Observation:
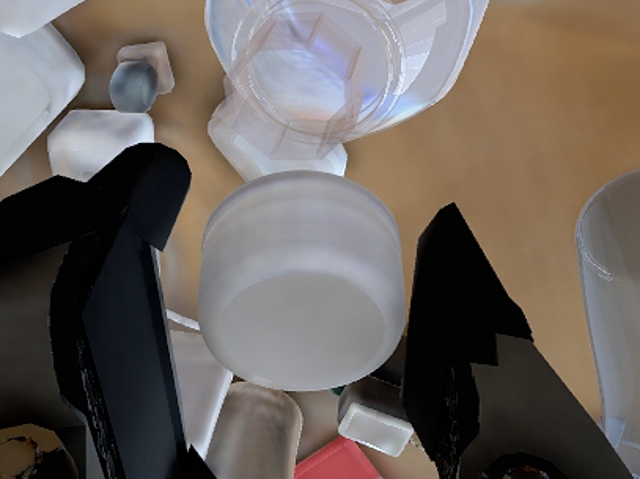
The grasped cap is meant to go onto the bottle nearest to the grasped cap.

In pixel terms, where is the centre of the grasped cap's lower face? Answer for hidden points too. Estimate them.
[300, 246]

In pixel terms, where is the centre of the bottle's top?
[288, 104]

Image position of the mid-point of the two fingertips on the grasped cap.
[300, 251]

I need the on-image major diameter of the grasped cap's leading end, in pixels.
197

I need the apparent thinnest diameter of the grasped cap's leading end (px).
145

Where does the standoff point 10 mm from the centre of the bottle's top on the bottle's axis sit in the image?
[276, 131]

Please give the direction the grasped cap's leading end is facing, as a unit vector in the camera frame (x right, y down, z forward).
[0.00, -0.68, 0.73]

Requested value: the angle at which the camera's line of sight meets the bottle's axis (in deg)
29.2

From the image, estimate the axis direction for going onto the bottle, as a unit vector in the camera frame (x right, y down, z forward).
[0.20, -0.59, 0.79]

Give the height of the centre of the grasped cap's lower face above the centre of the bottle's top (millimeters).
31

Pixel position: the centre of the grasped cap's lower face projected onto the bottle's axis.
[247, 197]

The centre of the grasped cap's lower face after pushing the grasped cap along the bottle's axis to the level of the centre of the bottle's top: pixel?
[333, 147]

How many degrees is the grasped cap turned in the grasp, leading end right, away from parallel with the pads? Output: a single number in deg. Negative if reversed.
0.4

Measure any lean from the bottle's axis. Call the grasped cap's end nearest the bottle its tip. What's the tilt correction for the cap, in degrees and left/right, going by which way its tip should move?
12.7° right

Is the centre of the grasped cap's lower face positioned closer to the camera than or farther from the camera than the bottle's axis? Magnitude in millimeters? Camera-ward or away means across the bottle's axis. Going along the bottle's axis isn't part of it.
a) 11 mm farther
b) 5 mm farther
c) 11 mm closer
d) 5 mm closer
b

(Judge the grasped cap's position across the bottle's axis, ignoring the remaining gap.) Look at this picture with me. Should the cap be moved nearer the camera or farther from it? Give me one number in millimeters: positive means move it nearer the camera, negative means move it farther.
+5 mm

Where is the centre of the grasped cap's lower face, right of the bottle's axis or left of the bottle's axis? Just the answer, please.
right

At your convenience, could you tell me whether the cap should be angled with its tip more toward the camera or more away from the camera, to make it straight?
Away

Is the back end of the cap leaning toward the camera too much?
No
